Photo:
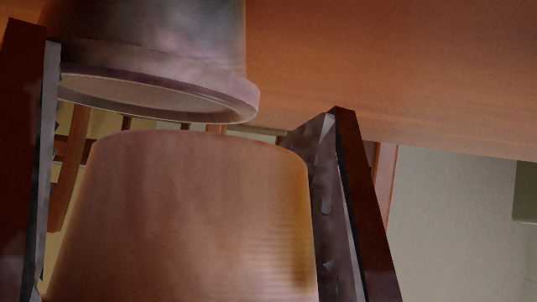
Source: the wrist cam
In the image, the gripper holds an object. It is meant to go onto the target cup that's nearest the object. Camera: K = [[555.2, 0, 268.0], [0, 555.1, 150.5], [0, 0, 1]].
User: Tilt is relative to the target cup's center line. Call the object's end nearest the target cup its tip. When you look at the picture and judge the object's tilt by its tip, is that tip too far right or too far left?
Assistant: The tip is too far left.
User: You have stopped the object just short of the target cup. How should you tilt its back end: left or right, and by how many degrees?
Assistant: Left, 2.1°
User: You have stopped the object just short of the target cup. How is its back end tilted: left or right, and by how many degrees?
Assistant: Right, 2.1°
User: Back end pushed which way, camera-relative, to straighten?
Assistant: Away from the camera.
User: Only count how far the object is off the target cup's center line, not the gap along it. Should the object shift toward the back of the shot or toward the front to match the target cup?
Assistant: Toward the back
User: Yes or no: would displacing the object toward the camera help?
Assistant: No
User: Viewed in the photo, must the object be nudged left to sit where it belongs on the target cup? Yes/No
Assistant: Yes
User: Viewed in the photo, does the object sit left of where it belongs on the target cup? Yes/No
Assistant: No
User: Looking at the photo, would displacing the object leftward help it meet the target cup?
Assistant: Yes
